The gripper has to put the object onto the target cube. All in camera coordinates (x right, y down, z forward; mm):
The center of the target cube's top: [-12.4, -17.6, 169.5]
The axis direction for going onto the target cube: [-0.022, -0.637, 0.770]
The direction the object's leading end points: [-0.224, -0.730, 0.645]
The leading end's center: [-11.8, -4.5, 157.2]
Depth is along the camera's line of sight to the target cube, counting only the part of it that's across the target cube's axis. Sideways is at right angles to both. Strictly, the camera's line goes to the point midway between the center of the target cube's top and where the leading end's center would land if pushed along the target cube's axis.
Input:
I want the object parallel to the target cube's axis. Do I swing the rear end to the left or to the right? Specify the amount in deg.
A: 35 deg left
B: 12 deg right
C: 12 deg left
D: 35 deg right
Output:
C
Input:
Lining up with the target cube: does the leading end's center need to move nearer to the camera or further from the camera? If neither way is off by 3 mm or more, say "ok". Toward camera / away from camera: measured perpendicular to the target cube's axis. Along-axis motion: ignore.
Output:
ok
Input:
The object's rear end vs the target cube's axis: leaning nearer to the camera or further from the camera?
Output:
further
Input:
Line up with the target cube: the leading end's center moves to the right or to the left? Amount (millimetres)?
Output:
left, 0.4 mm
